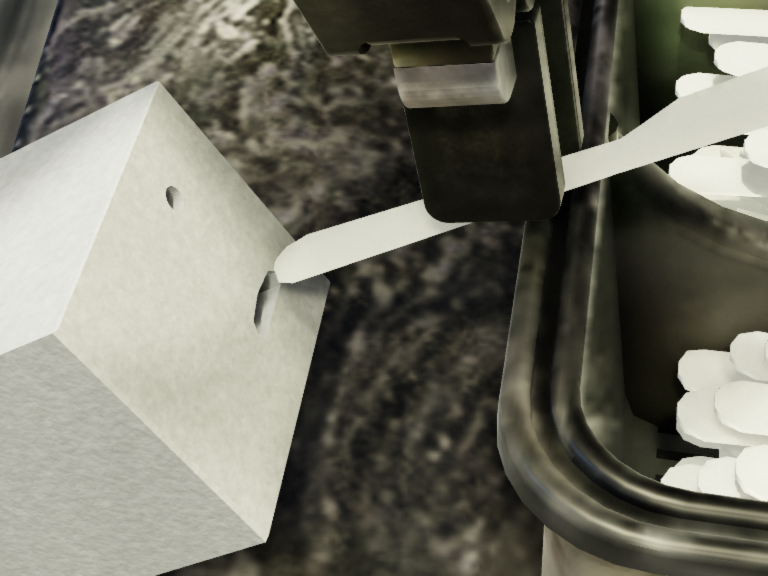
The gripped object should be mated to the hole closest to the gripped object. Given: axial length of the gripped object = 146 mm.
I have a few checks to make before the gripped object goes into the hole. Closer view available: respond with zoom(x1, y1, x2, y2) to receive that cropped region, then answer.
zoom(170, 160, 470, 460)
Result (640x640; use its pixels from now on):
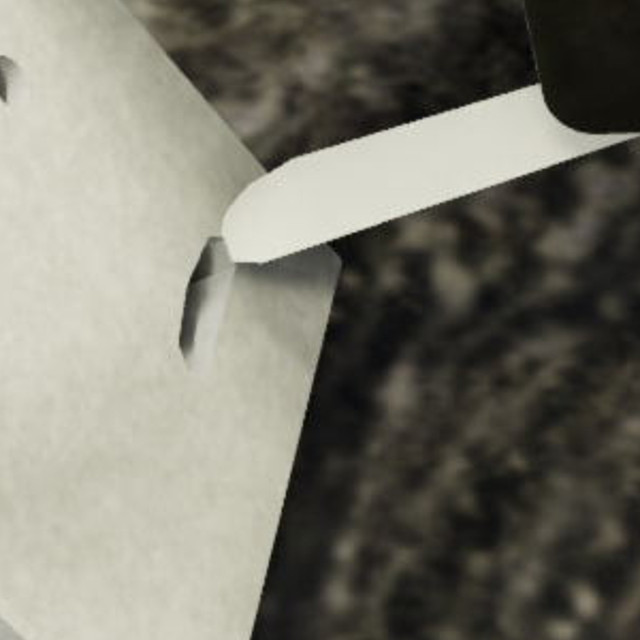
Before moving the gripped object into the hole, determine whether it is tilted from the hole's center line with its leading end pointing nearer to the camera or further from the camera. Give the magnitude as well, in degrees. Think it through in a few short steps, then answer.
Leading end at [227, 226]
30 mm back along its center line: [531, 123]
If it were straight, that would be at [519, 108]
The difference has a component of 6.3 px further from the camera
At about 5.31 px/mm, that's 6.3 / 5.31 = 1.2 mm
Its rear end leans asin(1.2 / 30) = 2° that way, so its leading end points nearer to the camera
Answer: Nearer, 2°
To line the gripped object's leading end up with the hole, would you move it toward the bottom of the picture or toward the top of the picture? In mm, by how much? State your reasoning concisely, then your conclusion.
Leading end at [227, 226], hole at [204, 300]
Gap along the axis ≈ 0.4 mm
Pushed straight in, it lands at [223, 228]
Its miss has a component of 60.6 px toward the top of the picture
Scale that way ≈ 11.76 px/mm
Offset = 60.6 / 11.76 = 5.2 mm
Answer: Down, 5.2 mm
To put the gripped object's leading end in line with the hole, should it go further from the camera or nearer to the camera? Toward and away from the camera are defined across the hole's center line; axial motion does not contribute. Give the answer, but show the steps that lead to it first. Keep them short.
Leading end at [227, 226], hole at [204, 300]
Gap along the axis ≈ 0.4 mm
Pushed straight in, it lands at [223, 228]
Its miss has a component of 44.1 px further from the camera
Scale that way ≈ 6.18 px/mm
Offset = 44.1 / 6.18 = 7.1 mm
Answer: Nearer
